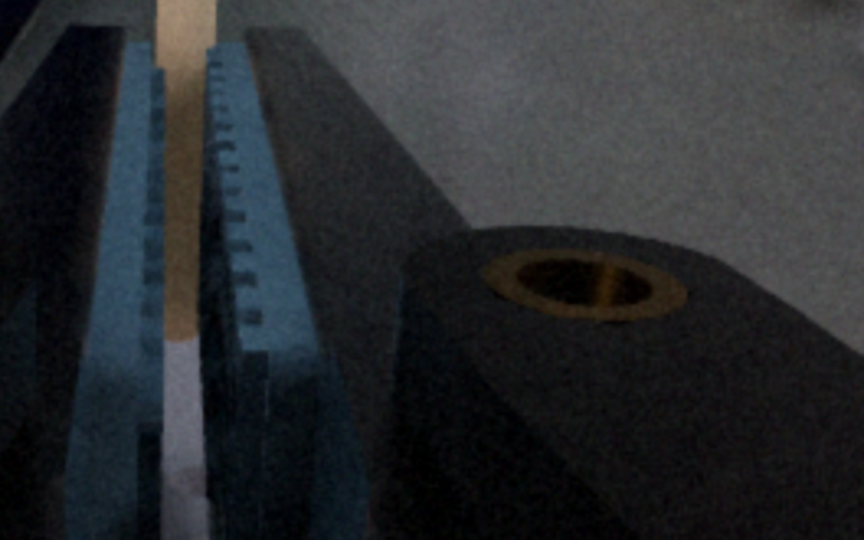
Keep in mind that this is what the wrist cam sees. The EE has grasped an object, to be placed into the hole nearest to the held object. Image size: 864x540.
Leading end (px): [178, 336]
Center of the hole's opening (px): [208, 481]
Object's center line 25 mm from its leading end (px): [185, 39]
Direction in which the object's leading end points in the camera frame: [0.00, 0.90, 0.44]
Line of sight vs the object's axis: 65 deg
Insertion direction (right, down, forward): [0.02, 0.93, 0.36]
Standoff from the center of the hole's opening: 13.6 mm
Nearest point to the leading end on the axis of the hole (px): [210, 335]
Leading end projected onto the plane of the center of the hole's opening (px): [177, 481]
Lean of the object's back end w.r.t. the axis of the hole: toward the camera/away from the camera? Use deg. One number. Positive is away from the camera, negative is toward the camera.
-5
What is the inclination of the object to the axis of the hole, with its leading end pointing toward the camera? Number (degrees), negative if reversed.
-5
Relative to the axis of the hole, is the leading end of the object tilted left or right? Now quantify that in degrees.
Left, 1 deg
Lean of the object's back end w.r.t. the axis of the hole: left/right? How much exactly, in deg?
Right, 1 deg
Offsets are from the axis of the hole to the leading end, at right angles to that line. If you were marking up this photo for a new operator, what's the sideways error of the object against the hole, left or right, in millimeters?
Left, 2.7 mm
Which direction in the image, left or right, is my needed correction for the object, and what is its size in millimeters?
Right, 2.7 mm
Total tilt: 5 deg
